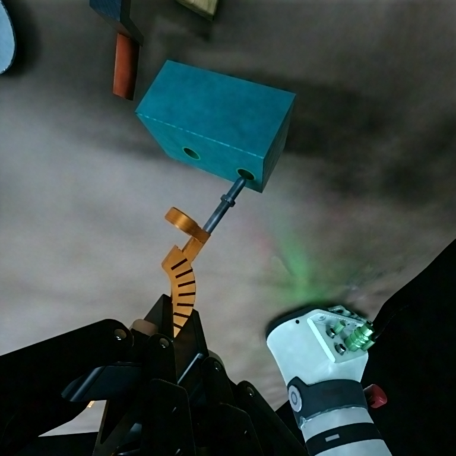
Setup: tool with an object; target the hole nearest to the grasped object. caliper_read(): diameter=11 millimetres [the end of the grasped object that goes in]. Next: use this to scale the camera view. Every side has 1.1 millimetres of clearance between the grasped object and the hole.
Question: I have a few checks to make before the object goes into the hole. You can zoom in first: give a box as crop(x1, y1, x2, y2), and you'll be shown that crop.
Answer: crop(180, 150, 280, 250)
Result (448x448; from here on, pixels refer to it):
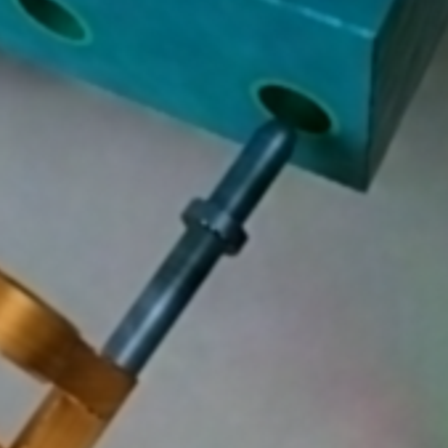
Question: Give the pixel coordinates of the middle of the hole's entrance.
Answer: x=294, y=109
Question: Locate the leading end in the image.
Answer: x=284, y=127
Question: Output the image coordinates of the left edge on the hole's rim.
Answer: x=258, y=90
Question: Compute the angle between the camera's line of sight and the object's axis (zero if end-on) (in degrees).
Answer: 68°
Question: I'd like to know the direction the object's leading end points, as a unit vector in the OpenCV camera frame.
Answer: [0.56, -0.81, 0.14]
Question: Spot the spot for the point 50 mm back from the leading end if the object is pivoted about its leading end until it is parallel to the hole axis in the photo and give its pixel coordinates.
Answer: x=144, y=406
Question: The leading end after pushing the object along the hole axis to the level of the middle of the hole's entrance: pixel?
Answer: x=293, y=109
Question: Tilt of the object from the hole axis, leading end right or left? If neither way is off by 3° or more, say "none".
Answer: Right
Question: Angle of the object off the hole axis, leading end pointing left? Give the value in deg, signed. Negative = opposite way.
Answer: -8
